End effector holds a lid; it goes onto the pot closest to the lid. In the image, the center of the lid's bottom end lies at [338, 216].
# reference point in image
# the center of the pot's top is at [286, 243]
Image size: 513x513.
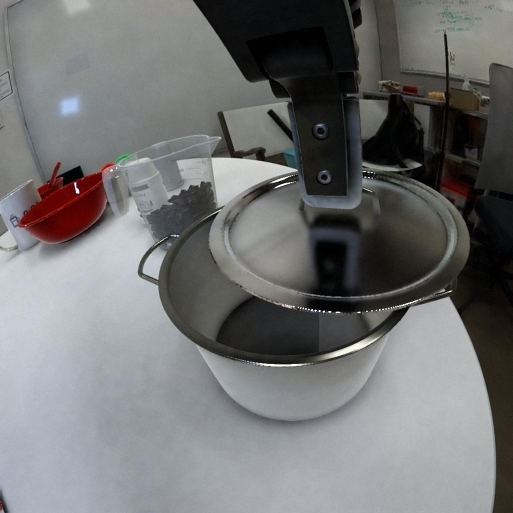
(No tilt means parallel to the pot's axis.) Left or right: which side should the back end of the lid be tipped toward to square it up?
Right

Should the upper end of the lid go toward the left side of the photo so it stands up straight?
No

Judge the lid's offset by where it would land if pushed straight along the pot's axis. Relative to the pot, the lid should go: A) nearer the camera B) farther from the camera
A

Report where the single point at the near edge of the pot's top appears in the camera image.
[265, 367]

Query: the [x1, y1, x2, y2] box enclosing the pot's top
[157, 190, 420, 366]

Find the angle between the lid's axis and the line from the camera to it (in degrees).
60.6

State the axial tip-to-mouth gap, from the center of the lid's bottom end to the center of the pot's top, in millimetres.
4.7

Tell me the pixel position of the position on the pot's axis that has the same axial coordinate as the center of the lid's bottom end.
[285, 232]

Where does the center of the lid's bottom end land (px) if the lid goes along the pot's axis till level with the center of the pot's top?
[338, 226]

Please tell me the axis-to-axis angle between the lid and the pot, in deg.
3.2
